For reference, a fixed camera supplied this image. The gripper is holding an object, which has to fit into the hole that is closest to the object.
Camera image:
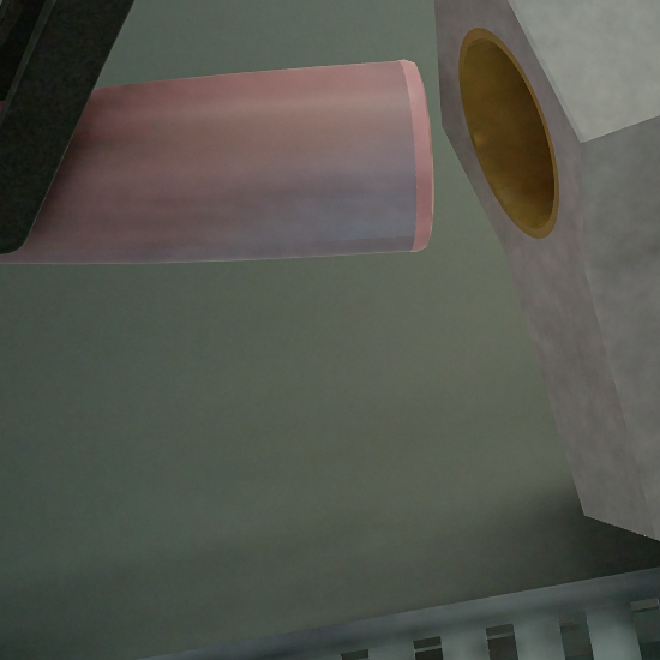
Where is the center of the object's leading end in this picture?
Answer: (426, 158)
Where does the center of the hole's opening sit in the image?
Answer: (508, 133)
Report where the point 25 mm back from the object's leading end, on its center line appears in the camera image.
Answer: (255, 161)
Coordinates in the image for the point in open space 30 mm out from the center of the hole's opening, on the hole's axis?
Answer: (324, 198)
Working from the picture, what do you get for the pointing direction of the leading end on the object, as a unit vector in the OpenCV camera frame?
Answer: [0.98, -0.03, 0.17]
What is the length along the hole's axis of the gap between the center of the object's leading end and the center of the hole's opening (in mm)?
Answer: 13
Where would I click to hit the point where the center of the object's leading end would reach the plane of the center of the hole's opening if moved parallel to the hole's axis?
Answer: (506, 129)
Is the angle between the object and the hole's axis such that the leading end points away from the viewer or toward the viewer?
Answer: toward
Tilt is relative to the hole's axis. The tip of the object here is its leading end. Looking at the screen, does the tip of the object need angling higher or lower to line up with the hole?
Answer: Higher
